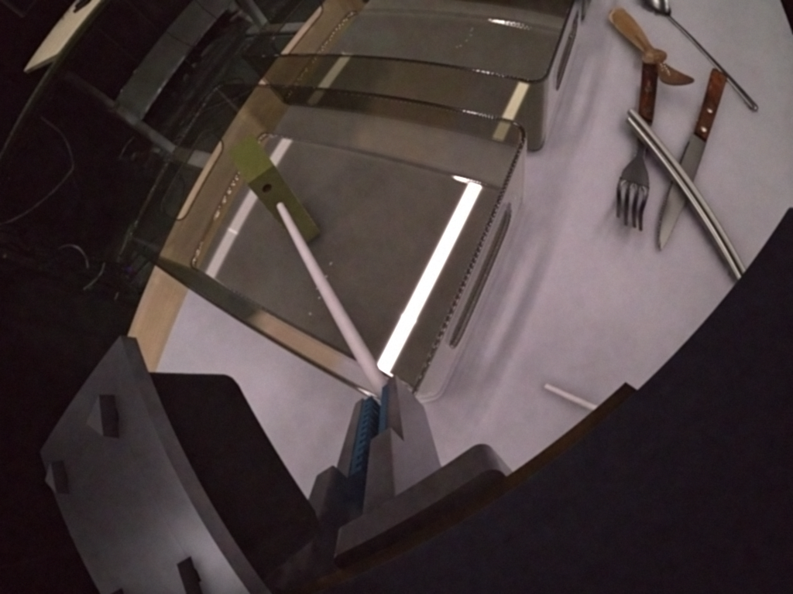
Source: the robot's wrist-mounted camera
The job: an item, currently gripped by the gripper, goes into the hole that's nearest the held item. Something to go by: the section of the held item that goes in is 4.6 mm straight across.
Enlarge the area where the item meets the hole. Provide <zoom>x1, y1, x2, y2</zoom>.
<zoom>220, 140, 320, 240</zoom>
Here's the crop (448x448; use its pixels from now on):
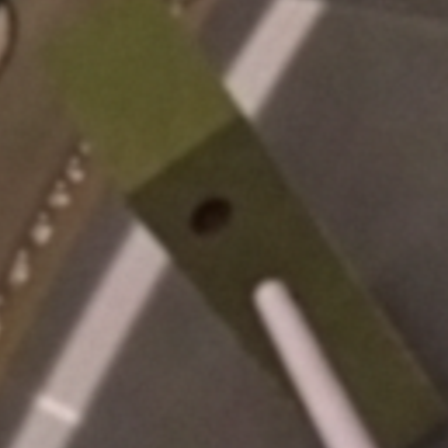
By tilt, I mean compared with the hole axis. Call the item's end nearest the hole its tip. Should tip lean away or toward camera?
toward
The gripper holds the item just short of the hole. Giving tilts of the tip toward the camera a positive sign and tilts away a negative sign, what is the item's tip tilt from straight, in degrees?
-9°
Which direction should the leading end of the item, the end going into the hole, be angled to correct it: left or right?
left
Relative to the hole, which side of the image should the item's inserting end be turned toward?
Left
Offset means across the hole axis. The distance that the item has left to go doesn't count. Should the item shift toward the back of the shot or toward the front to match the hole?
Toward the back
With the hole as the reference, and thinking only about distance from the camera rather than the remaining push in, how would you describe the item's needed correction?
Further from the camera
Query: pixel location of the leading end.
(269, 291)
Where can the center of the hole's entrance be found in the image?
(211, 216)
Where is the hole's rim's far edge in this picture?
(220, 230)
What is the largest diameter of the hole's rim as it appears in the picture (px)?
48 px
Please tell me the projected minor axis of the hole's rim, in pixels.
33 px
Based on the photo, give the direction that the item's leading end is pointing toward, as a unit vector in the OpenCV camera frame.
[-0.49, -0.71, 0.51]
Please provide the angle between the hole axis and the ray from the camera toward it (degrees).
44°
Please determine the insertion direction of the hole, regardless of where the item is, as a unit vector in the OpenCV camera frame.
[-0.57, -0.74, 0.36]
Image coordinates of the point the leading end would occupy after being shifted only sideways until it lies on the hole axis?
(272, 311)
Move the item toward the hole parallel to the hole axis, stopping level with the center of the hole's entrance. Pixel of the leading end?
(207, 197)
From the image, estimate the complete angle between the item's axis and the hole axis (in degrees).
10°
